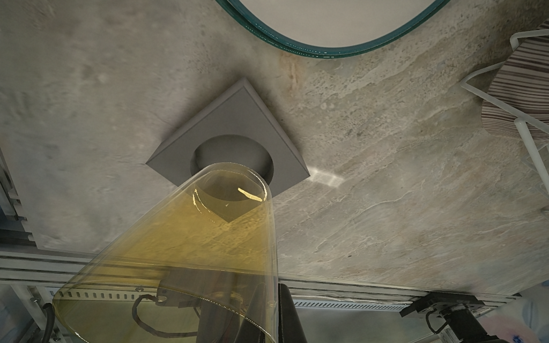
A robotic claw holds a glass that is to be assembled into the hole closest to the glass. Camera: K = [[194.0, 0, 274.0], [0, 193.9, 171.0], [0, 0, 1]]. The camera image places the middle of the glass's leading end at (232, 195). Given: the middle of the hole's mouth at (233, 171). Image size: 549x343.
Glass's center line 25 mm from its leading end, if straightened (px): (230, 221)
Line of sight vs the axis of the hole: 36 degrees
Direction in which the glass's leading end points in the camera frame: [0.08, -0.51, 0.86]
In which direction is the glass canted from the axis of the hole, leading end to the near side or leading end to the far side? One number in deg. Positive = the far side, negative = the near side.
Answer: +3
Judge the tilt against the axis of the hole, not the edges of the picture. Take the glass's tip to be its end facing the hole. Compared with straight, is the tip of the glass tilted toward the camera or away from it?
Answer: The tip is tilted 3° away from the camera.
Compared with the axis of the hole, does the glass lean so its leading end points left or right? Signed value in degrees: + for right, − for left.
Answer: +12
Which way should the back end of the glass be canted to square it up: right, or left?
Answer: It should be canted right.
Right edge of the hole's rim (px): (273, 175)
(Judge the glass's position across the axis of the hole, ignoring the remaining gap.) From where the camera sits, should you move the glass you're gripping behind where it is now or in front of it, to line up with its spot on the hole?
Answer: In front
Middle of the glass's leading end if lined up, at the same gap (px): (231, 188)
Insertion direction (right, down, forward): [-0.11, -0.59, 0.80]
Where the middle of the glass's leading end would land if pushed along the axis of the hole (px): (234, 178)
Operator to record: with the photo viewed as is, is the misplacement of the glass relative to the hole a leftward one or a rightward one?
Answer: Rightward
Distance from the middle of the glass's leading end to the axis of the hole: 7.4 mm
